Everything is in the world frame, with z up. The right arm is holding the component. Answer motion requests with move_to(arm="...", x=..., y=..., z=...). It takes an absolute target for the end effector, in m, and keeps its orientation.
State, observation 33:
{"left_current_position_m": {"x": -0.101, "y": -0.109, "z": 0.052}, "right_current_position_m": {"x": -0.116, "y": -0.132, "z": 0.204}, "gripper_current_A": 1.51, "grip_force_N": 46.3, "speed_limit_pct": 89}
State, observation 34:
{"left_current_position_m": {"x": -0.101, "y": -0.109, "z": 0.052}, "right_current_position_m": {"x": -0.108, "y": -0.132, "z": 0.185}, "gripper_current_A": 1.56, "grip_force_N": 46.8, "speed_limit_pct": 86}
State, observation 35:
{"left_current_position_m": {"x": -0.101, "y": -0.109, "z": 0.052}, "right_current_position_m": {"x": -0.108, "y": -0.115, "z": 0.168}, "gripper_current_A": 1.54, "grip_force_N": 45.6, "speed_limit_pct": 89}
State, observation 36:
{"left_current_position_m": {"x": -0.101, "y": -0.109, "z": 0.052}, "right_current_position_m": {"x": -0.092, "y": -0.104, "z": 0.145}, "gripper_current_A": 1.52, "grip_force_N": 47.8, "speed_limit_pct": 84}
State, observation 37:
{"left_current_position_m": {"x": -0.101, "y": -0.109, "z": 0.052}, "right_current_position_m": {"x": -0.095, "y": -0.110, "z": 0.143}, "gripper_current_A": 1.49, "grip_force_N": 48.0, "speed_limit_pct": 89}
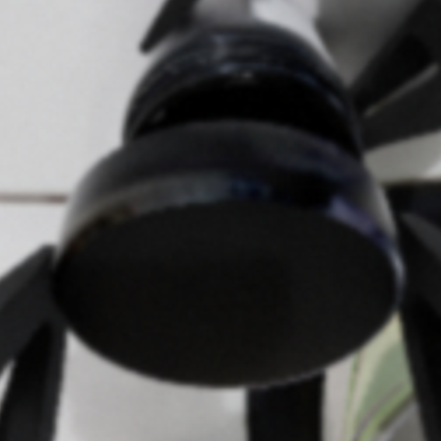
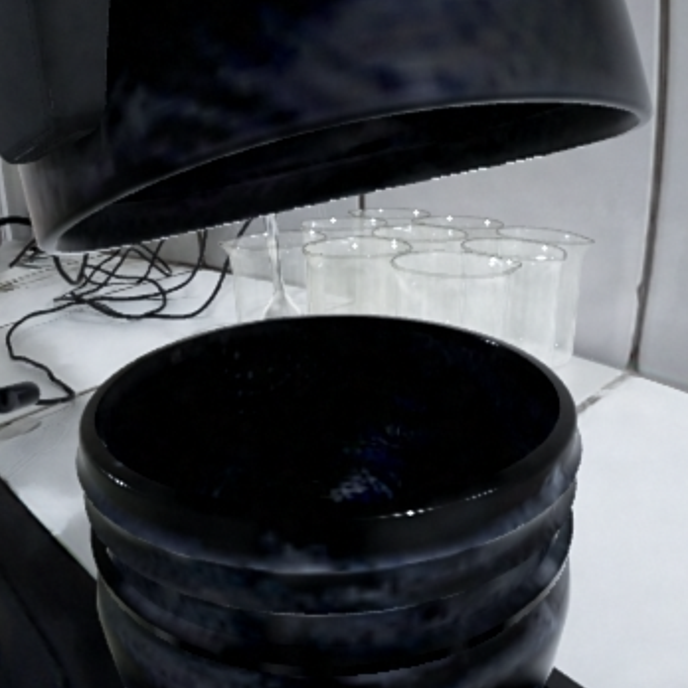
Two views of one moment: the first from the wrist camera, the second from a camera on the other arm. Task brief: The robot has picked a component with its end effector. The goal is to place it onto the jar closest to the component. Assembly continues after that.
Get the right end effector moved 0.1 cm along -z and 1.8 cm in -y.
move_to(arm="right", x=-0.095, y=-0.128, z=0.142)

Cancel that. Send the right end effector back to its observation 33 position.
move_to(arm="right", x=-0.116, y=-0.132, z=0.204)
